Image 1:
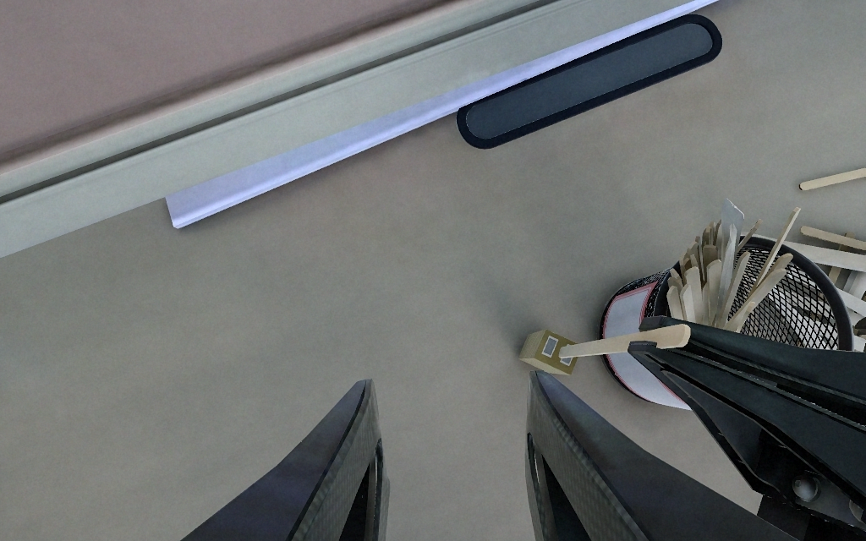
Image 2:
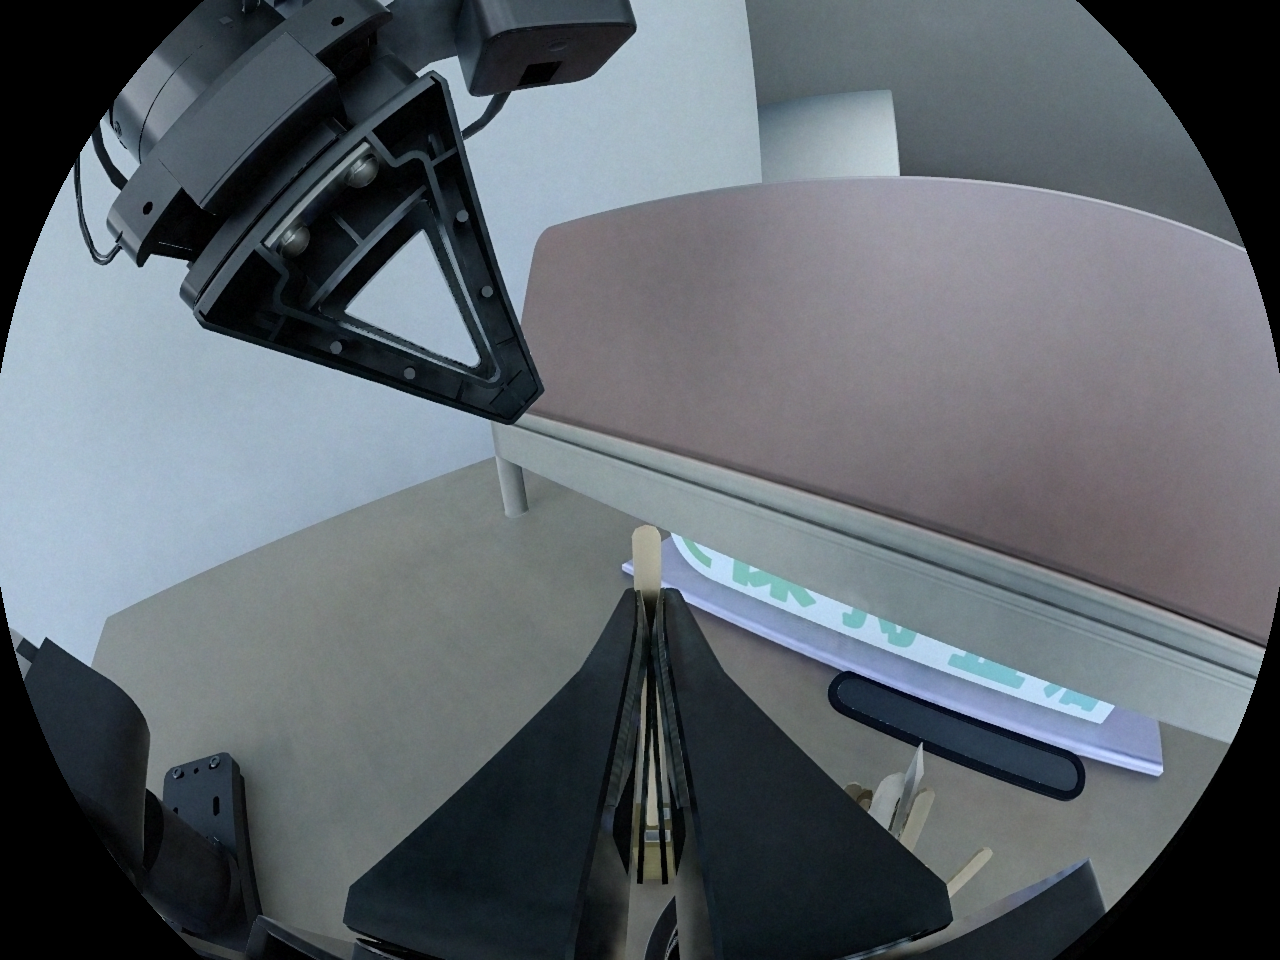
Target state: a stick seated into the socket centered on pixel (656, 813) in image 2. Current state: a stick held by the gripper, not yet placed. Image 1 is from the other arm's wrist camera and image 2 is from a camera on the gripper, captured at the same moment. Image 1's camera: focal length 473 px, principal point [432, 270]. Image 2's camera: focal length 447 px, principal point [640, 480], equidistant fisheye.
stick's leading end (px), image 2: [654, 824]
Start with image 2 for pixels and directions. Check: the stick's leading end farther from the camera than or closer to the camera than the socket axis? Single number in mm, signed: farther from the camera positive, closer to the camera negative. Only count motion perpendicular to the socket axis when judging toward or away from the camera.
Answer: -5.9
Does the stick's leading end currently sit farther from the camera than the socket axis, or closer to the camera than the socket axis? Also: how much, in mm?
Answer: 5.9 mm closer
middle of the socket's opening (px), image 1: [550, 346]
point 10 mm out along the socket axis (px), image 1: [554, 346]
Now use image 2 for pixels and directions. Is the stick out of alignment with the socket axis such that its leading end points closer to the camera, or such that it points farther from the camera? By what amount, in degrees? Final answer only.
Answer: 1° closer
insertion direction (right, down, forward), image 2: [0.04, 0.91, 0.41]
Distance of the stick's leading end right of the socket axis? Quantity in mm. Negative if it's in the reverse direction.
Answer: -1.1
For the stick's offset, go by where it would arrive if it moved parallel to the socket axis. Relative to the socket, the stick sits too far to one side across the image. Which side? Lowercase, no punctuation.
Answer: left
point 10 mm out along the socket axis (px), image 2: [656, 804]
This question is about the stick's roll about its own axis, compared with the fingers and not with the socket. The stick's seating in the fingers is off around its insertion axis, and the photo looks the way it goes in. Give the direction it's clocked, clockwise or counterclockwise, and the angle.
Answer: counterclockwise, 8°
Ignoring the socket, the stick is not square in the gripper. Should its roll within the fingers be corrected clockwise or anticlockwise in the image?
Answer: Clockwise
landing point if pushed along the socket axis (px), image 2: [654, 826]
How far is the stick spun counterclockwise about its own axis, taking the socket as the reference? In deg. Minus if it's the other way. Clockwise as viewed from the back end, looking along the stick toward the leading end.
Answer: +8
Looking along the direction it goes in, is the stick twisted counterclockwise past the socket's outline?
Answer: Yes.
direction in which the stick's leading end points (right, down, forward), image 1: [0.04, 0.20, 0.98]
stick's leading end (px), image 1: [560, 352]
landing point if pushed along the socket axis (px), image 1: [559, 352]
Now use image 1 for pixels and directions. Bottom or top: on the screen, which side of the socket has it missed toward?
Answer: bottom
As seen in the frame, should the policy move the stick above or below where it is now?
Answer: Above
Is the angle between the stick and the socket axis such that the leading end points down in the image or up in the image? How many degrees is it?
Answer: 1° down
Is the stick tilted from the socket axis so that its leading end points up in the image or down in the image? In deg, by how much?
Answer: 1° down
